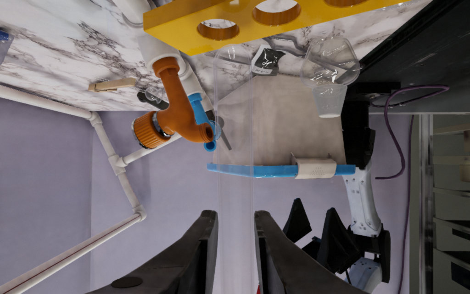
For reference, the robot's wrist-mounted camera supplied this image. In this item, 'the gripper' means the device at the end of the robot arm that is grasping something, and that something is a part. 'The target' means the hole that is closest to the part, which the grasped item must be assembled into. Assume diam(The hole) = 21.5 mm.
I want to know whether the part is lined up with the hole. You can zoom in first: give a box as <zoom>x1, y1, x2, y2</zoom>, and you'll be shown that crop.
<zoom>130, 0, 360, 230</zoom>
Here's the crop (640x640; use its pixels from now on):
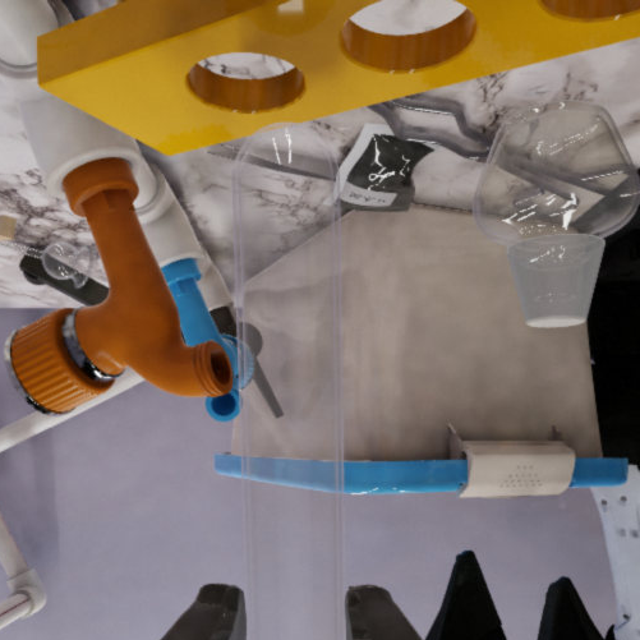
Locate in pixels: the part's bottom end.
[284, 123]
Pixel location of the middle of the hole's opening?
[246, 85]
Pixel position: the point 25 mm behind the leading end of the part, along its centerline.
[288, 265]
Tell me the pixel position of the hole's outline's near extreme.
[244, 53]
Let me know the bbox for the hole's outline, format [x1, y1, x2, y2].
[187, 53, 304, 112]
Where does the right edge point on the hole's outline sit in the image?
[305, 86]
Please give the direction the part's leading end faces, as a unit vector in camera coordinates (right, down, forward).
[-0.02, -0.99, -0.14]
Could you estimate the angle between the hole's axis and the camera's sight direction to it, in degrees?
63
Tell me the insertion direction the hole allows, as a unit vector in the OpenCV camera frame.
[0.00, -1.00, 0.05]
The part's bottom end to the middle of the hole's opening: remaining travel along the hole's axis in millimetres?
9.6 mm
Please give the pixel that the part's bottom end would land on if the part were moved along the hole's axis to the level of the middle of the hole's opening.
[284, 71]
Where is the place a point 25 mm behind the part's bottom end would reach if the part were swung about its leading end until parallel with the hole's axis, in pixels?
[284, 261]
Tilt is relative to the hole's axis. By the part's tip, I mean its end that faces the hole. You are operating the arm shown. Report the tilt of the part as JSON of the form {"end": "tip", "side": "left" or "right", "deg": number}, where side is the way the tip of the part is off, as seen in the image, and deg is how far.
{"end": "tip", "side": "left", "deg": 2}
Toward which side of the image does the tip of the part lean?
Left
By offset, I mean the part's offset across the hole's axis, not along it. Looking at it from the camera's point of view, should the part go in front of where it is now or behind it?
behind
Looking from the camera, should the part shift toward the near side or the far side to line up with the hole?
Far side
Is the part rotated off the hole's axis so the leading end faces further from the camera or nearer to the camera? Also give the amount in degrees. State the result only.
11 degrees nearer
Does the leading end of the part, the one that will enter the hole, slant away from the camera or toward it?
toward
